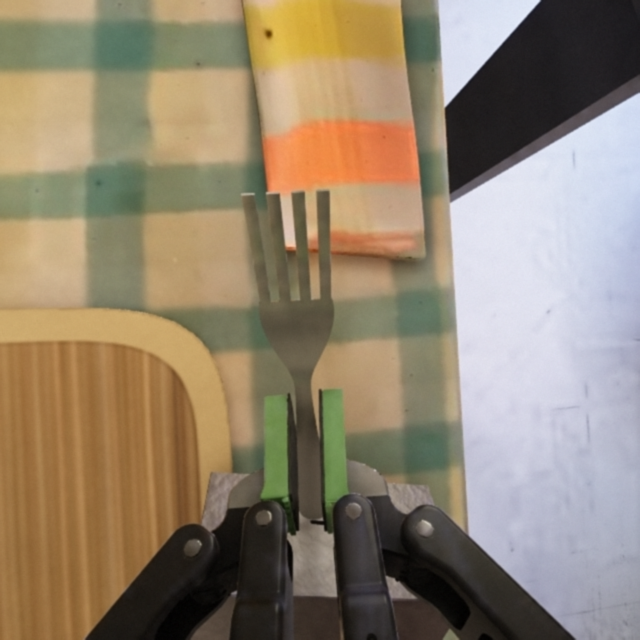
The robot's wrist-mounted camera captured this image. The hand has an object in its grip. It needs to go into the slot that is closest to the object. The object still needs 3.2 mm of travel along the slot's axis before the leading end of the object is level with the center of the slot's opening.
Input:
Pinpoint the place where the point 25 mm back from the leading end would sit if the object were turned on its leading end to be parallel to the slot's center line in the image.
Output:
[323, 485]

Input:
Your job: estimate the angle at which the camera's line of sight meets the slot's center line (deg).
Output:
36

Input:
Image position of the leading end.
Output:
[315, 518]

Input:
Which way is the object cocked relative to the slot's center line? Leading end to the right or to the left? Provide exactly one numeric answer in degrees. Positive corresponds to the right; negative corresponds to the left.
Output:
8

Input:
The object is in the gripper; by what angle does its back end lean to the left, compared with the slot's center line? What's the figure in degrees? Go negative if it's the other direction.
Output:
8

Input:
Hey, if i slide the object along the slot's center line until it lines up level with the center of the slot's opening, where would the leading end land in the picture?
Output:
[314, 522]

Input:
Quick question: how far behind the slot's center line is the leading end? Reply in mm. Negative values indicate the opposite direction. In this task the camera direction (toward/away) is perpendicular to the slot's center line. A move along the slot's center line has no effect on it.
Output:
-1.9

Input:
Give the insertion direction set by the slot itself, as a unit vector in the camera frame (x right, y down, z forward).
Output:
[-0.17, 0.85, 0.50]

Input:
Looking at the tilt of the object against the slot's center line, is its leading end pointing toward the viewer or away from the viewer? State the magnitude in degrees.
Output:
13° away

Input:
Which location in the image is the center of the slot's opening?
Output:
[326, 523]

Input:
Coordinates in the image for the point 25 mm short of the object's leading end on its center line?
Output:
[313, 494]

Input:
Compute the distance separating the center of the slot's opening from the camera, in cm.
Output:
24.0 cm
